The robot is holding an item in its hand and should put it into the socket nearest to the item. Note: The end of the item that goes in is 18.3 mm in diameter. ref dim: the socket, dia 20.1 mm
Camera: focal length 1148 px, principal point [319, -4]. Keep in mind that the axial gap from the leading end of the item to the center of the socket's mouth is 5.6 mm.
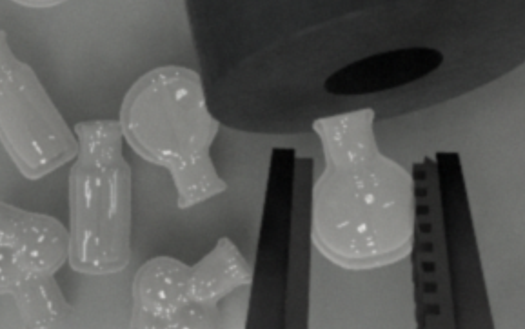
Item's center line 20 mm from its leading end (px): [371, 238]
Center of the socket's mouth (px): [384, 72]
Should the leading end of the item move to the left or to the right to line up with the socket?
Right
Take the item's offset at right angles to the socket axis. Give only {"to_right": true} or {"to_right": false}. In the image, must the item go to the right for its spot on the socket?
{"to_right": true}
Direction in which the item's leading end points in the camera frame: [-0.23, -0.97, 0.12]
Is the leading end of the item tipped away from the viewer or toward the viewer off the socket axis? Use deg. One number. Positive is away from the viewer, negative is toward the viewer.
-15
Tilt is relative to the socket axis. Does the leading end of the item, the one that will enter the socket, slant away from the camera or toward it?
toward
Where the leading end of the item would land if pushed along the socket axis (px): [333, 81]
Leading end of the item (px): [341, 114]
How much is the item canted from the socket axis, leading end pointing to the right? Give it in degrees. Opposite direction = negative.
1
